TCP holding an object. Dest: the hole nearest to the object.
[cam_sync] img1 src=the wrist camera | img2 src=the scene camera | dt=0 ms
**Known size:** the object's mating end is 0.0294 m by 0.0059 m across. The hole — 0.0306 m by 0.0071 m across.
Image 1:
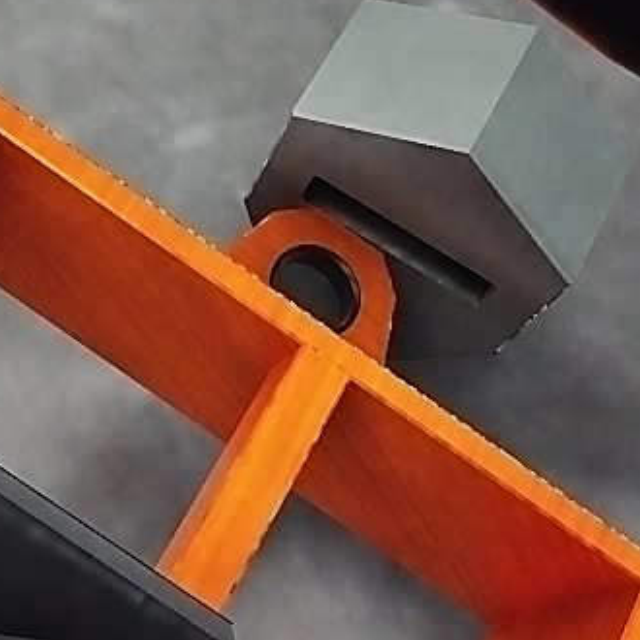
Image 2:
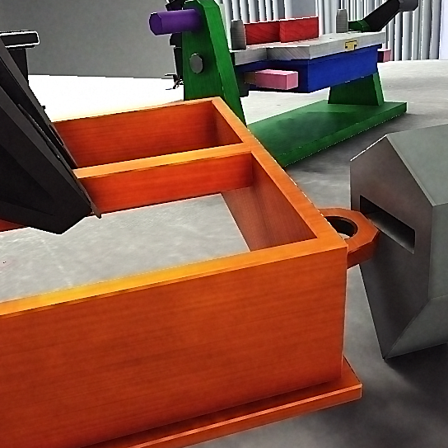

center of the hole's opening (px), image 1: (397, 241)
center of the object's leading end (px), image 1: (342, 237)
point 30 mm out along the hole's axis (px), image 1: (306, 403)
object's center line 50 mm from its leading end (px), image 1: (181, 511)
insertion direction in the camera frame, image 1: [0.48, -0.77, 0.42]
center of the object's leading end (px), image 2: (369, 228)
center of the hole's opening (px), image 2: (384, 221)
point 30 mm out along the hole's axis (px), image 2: (287, 241)
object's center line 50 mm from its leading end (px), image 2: (210, 261)
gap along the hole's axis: 1.1 mm
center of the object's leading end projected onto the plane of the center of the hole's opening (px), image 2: (372, 228)
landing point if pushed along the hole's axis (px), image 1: (345, 231)
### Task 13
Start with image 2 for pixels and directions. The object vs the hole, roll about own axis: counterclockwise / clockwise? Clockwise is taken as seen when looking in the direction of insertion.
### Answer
clockwise
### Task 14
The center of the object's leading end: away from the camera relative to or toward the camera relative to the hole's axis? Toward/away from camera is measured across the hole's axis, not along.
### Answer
away
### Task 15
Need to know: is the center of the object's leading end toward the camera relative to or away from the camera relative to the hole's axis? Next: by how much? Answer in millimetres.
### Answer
away, 8.3 mm
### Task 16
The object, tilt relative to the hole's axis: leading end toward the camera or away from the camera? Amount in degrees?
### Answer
0 degrees
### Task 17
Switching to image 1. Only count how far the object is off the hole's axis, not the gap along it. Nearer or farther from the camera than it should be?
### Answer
farther
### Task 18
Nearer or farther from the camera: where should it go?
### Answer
nearer
